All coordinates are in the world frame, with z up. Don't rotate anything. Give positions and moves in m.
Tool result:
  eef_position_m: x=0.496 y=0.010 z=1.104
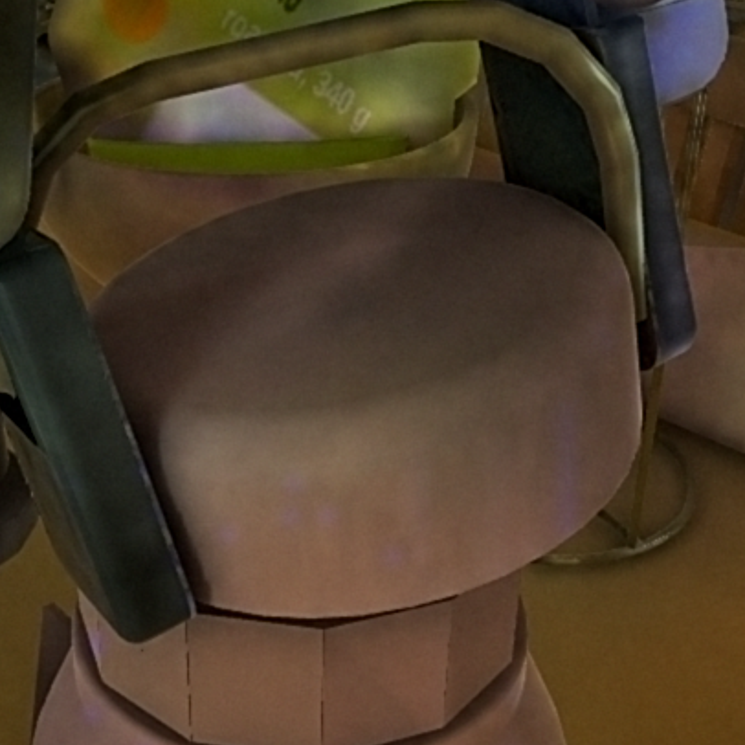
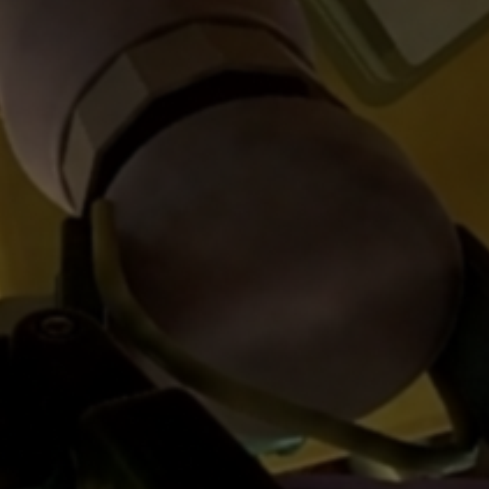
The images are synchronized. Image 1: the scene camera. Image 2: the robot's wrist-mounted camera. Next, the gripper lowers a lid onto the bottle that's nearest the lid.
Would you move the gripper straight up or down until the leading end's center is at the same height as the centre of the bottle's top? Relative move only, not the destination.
x=0.000 y=0.000 z=-0.008
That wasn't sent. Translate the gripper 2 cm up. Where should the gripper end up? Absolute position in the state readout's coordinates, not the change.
x=0.496 y=0.010 z=1.124
